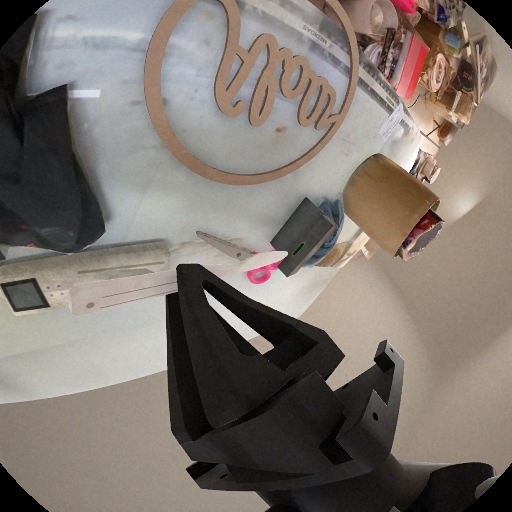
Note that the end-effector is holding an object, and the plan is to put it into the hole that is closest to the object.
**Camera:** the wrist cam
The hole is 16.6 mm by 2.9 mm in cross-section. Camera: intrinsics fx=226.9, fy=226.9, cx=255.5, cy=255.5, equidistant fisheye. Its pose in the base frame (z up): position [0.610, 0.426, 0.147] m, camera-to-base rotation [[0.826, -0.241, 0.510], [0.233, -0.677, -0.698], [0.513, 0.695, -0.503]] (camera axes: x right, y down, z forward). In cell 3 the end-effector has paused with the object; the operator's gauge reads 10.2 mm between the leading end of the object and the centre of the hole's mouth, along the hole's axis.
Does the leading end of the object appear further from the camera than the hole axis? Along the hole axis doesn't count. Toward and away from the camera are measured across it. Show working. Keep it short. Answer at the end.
Leading end at (286, 255), hole at (298, 249)
Gap along the axis ≈ 10.2 mm
Pushed straight in, it lands at (290, 254)
Its miss has a component of 8.9 px further from the camera
Scale that way ≈ 0.89 px/mm
Offset = 8.9 / 0.89 = 10.0 mm
So: Yes
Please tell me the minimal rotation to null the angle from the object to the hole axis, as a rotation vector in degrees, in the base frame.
[0, 0, 1]
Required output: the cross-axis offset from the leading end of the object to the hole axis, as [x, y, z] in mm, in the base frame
[4.8, 8.9, 3.0]
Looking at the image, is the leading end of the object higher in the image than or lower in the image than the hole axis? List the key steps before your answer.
Leading end at (286, 255), hole at (298, 249)
Gap along the axis ≈ 10.2 mm
Pushed straight in, it lands at (290, 254)
Its miss has a component of 3.1 px toward the bottom of the picture
Scale that way ≈ 0.96 px/mm
Offset = 3.1 / 0.96 = 3.2 mm
So: Lower
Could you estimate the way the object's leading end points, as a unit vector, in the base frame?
[0.88, -0.41, -0.22]
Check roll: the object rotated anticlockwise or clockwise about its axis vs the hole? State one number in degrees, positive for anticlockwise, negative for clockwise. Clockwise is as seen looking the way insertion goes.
1
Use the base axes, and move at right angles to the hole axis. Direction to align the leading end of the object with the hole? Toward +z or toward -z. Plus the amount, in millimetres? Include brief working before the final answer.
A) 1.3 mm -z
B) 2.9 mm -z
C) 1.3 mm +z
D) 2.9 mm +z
Move toward the bottom of the picture ≈ -3.2 mm, along [-0.06, -0.60, 0.80]
Move further from the camera ≈ -10.0 mm, along [-0.46, -0.69, -0.55]
z: -3.2 × 0.8 + -10.0 × -0.55 = 2.9 mm
So: D
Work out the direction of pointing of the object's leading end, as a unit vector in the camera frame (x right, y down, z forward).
[0.52, -0.09, 0.85]
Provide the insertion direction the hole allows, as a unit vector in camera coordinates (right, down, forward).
[0.52, -0.10, 0.85]
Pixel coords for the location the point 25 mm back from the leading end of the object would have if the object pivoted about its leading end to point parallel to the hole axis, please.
(275, 257)
